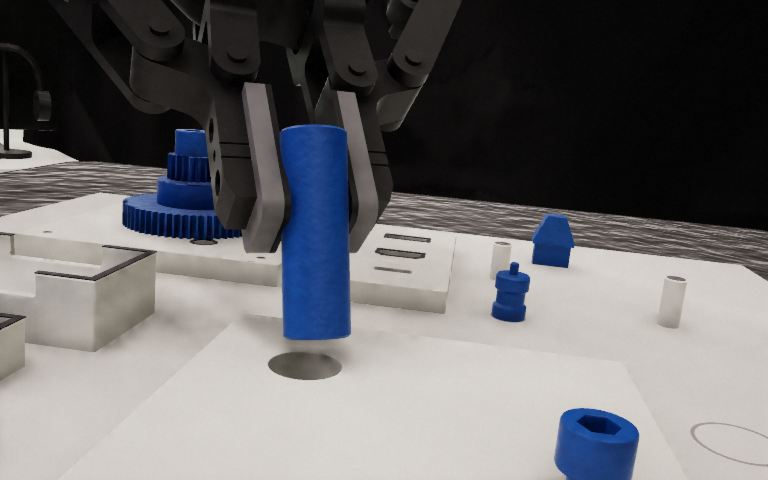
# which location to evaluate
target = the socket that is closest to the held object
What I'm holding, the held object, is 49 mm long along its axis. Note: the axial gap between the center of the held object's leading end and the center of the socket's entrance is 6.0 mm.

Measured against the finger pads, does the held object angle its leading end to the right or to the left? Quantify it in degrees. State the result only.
Right, 1°
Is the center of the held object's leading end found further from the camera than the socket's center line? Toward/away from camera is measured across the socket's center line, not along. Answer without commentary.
Yes
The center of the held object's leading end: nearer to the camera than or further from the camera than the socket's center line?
Further
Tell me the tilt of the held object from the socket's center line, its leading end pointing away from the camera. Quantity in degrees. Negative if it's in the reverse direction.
-15
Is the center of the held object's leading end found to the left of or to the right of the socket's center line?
Right
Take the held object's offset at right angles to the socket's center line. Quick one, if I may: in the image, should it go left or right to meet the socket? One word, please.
left
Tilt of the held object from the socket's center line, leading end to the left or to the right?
Right
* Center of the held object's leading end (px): (317, 337)
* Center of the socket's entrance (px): (305, 364)
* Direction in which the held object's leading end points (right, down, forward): [0.02, 1.00, -0.05]
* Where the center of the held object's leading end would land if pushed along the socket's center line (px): (315, 361)
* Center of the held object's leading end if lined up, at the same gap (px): (307, 340)
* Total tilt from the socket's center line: 16°
